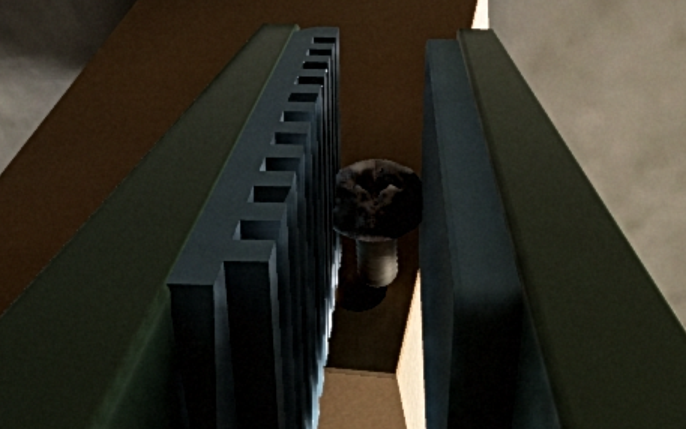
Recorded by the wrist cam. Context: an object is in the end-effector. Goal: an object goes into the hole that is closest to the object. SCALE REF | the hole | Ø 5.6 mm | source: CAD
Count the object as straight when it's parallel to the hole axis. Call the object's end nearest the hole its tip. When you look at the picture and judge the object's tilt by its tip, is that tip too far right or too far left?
The tip is too far left.
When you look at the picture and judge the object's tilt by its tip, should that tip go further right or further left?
The tip should go further right.
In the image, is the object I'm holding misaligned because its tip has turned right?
No
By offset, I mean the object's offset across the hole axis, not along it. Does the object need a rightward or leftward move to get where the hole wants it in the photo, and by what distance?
Leftward, 2 mm
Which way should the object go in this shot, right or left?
It should go left.
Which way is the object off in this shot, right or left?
It's off to the right.
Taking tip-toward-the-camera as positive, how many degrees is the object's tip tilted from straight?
-2 degrees
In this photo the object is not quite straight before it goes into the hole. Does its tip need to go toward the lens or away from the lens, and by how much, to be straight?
Toward the lens, 2°
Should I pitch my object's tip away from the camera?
No.
